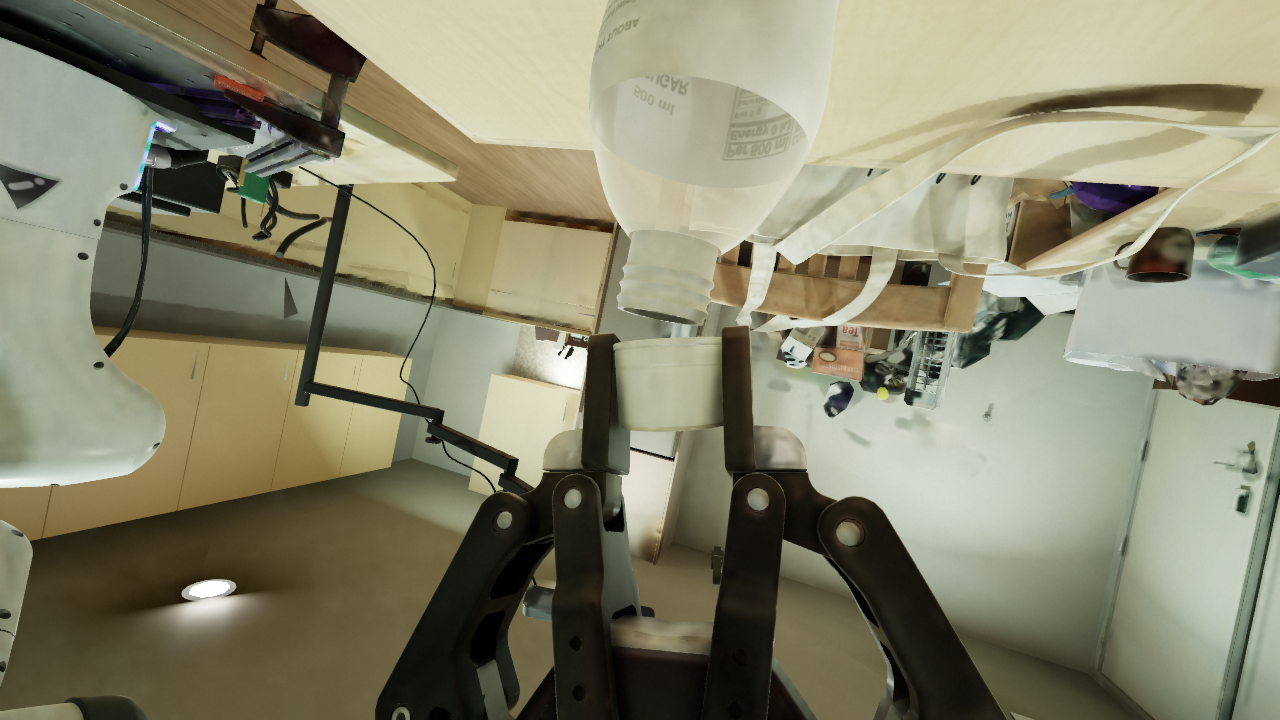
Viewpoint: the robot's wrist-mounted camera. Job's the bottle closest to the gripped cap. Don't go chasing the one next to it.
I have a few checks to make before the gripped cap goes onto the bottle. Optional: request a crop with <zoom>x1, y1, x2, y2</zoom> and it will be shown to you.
<zoom>550, 280, 760, 490</zoom>
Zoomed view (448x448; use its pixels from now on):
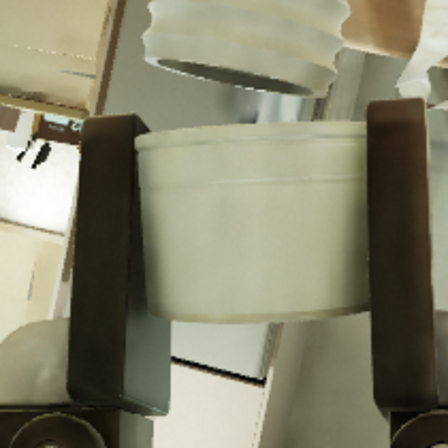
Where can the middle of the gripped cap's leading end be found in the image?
(256,131)
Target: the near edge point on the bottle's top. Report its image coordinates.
(235,68)
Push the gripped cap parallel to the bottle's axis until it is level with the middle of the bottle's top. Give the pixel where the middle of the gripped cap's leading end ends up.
(266,82)
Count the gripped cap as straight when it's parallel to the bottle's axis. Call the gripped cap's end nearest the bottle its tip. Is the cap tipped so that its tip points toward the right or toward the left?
Its tip points toward the left.
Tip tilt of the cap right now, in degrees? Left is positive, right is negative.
+14°
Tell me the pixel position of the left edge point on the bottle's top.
(143,59)
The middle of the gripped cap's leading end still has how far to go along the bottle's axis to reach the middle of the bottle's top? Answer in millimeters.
6.6 mm
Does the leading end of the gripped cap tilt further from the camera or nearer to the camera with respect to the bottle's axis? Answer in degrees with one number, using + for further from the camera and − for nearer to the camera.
+1
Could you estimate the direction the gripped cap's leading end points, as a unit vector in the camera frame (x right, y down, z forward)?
[-0.05, -1.00, 0.03]
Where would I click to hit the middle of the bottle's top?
(235,78)
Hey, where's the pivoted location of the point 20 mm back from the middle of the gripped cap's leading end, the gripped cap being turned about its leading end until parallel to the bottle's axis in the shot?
(225,280)
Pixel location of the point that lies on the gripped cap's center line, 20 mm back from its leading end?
(263,284)
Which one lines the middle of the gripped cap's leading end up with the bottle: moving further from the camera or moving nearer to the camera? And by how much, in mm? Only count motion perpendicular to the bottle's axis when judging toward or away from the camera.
Can't tell exactly from this view: probably between 6.0 mm nearer and 7.0 mm further. A closer look or another angle would help.
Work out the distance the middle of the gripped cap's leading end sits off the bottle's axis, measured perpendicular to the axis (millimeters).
5.1 mm
